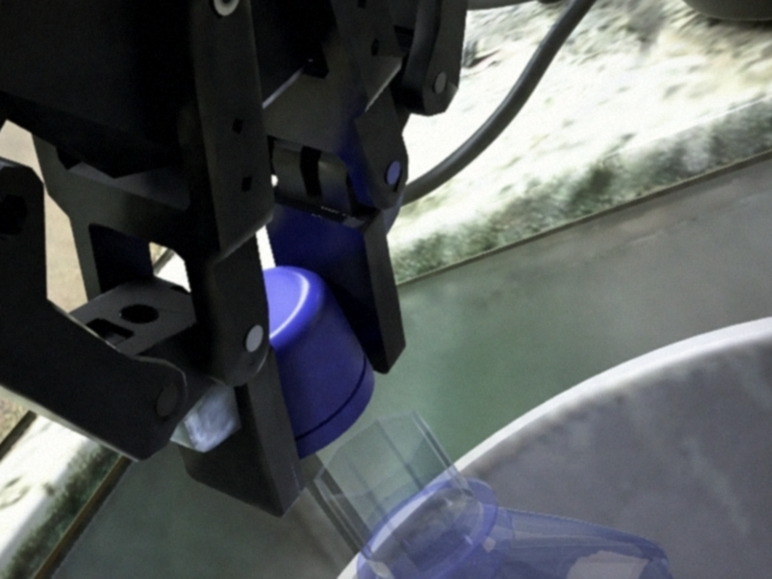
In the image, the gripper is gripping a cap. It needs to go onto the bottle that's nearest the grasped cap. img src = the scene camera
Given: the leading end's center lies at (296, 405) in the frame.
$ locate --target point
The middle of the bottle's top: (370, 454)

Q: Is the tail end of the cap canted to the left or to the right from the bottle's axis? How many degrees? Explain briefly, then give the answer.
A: Leading end at (296, 405)
10 mm back along its center line: (273, 365)
If it were straight, that would be at (267, 363)
The difference has a component of 4.6 px to the right
At about 5.5 px/mm, that's 4.6 / 5.5 = 0.8 mm
Its tail end leans asin(0.8 / 10) = 5° that way, so its leading end points to the left
Final answer: right, 5 deg

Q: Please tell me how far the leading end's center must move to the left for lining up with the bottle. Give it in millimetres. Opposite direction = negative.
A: -6.4

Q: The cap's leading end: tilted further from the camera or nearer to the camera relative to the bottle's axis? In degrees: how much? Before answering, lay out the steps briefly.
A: If it were straight, the cap would be seen about 67° from end-on
It's seen about 56° from end-on
Its tail end leans 67 - 56 = 11° nearer to the camera, so its leading end points further from the camera
Final answer: further, 11 deg

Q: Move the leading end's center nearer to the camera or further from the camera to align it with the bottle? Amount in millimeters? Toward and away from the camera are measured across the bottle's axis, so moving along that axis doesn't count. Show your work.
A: Leading end at (296, 405), bottle at (370, 454)
Gap along the axis ≈ 19.7 mm
Pushed straight on, it lands at (350, 483)
Its miss has a component of 12.7 px nearer to the camera
Scale that way ≈ 2.36 px/mm
Offset = 12.7 / 2.36 = 5.4 mm
Final answer: further, 5.4 mm
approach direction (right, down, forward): [0.52, 0.80, 0.30]
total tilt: 12 deg
